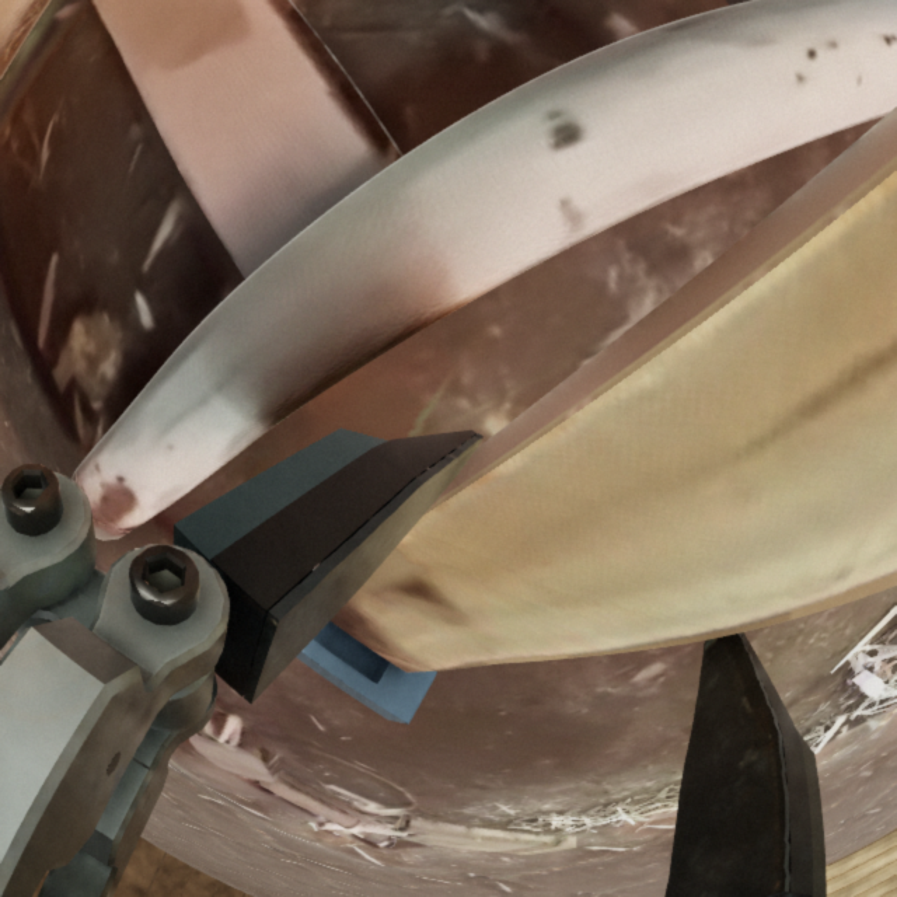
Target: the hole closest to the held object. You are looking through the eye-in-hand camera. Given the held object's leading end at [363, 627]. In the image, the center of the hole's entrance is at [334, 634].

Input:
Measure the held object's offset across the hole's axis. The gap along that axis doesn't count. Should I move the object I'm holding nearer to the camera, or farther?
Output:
I should move it nearer.

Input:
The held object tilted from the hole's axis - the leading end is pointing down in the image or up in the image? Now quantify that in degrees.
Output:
0°

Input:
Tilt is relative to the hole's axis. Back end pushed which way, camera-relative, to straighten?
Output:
Away from the camera.
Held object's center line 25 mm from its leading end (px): [381, 623]
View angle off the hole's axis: 18°
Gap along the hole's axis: 5.6 mm
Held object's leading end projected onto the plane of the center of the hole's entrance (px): [359, 628]
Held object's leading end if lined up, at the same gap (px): [338, 633]
